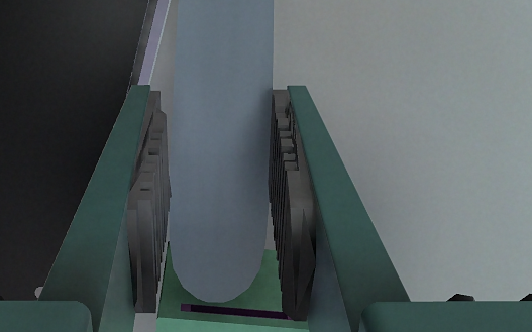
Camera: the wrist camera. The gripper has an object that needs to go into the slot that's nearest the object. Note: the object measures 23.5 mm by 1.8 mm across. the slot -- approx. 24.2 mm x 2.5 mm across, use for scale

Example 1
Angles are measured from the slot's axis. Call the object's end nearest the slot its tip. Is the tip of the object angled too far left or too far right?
Too far right

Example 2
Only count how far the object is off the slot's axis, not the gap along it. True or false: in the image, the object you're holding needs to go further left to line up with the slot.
False

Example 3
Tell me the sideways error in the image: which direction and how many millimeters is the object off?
Left, 6.2 mm

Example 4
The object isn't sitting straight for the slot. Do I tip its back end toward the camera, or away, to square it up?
Toward

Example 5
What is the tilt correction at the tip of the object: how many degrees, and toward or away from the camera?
7° away from the camera

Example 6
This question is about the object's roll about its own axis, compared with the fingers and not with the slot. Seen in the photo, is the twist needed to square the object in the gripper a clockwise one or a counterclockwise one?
It's a clockwise twist.

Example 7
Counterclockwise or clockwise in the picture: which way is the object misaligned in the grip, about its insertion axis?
counterclockwise

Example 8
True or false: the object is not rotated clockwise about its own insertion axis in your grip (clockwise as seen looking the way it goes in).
True

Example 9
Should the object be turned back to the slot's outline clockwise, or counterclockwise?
clockwise

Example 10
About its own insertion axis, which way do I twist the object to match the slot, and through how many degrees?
Clockwise, through 2 degrees.
